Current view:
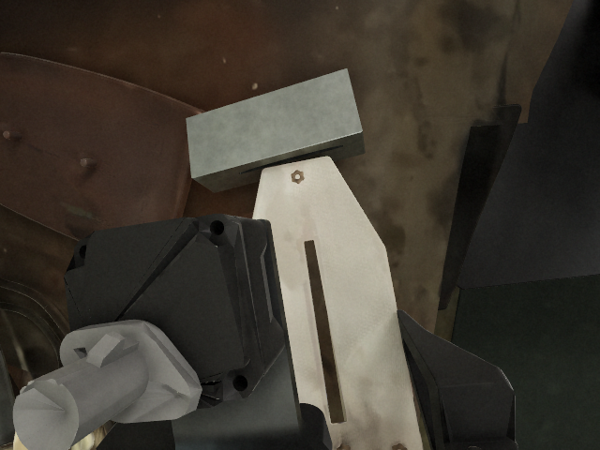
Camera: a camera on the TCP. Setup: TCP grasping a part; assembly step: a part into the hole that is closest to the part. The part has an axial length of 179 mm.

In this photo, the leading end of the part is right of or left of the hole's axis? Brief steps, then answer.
Leading end at (293, 161), hole at (289, 159)
Gap along the axis ≈ 1.8 mm
Pushed straight in, it lands at (293, 158)
Its miss has a component of 4.0 px right
Scale that way ≈ 1.78 px/mm
Offset = 4.0 / 1.78 = 2.2 mm
Answer: Right
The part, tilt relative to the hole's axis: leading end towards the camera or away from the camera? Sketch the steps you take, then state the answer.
If it were straight, the part would be seen about 64° from end-on
It's seen about 71° from end-on
Its back end leans 71 - 64 = 7° away from the camera, so its leading end points towards the camera
Answer: Towards
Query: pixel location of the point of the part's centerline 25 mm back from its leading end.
(300, 204)
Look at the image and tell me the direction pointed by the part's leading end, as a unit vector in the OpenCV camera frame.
[-0.16, -0.98, 0.15]
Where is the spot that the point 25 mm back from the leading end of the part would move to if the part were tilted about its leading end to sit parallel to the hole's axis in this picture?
(301, 203)
